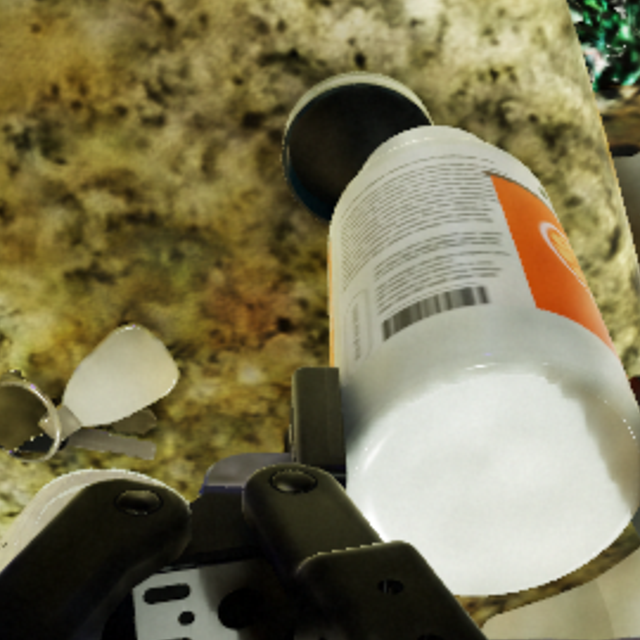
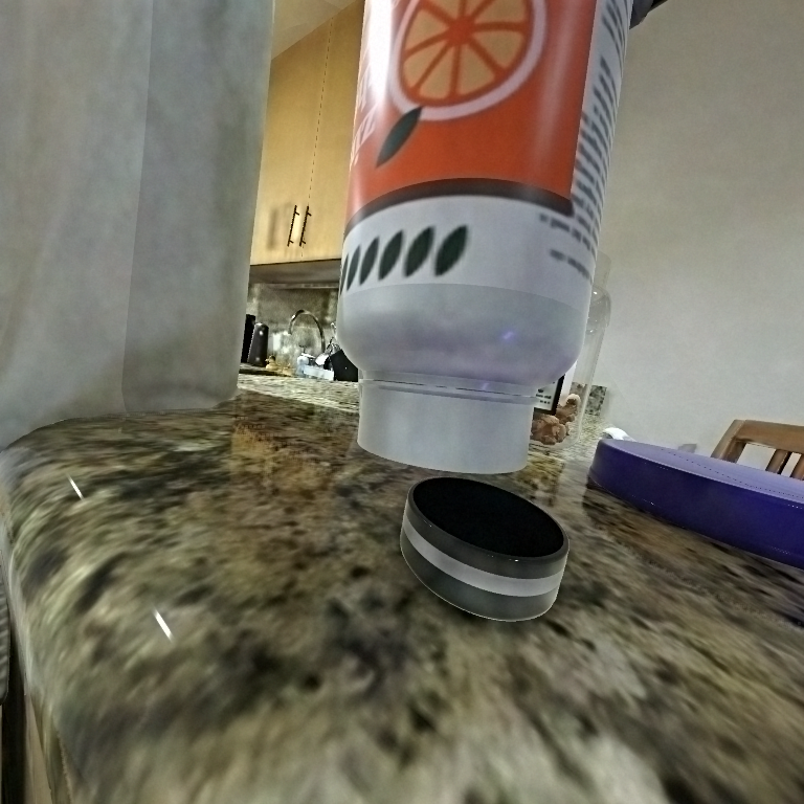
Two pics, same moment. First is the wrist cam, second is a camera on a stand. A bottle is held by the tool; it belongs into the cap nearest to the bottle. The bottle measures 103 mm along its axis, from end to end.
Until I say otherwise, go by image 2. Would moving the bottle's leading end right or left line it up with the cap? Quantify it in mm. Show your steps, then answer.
Leading end at [438, 447], cap at [483, 507]
Gap along the axis ≈ 15.8 mm
Pushed straight in, it lands at [426, 511]
Its miss has a component of 55.2 px left
Scale that way ≈ 4.2 px/mm
Offset = 55.2 / 4.2 = 13.1 mm
=> 13.1 mm right
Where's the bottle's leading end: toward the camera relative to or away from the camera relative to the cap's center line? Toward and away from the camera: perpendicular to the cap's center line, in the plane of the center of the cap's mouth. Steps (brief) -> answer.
Image 2: leading end at [438, 447], cap at [483, 507]
Image 1: leading end at [432, 197], cap at [360, 159]
Let g be the gap along the axis, d the offset away from image 2's camera, and s the offset to the right in image 2
s ≈ -13.1 mm
In image 2 it looks 9.6 mm out along the axis: 0.92 g + 0.4 d + 0.04 s = 9.6
In image 1 it looks 16.3 mm across the axis (right is positive): -0.86 d - 0.52 s = 16.3
Solving: g = 15.8 mm, d = -11.0 mm
=> toward
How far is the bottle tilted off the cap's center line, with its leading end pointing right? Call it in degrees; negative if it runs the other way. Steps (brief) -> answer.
Leading end at [438, 447]
50 mm back along its center line: [464, 221]
If it were straight, that would be at [484, 215]
The difference has a component of 19.2 px left
At about 4.78 px/mm, that's 19.2 / 4.78 = 4.0 mm
Its back end leans asin(4.0 / 50) = 5° that way, so its leading end points right
=> 5
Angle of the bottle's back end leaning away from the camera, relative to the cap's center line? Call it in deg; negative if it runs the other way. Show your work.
If it were straight, the bottle would be seen about 76° from end-on
It's seen about 78° from end-on
Its back end leans 78 - 76 = 2° away from the camera, so its leading end points toward the camera
=> 2
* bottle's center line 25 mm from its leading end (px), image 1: [444, 247]
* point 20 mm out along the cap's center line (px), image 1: [363, 187]
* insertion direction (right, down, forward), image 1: [0.02, -0.48, 0.88]
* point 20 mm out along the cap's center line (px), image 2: [499, 433]
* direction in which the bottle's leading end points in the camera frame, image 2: [-0.11, 0.99, 0.06]
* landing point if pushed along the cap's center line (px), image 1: [426, 175]
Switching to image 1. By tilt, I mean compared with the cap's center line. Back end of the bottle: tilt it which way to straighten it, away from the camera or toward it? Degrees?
Toward the camera, 5°
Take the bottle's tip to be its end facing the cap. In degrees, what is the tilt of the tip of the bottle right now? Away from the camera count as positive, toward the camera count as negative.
-5°
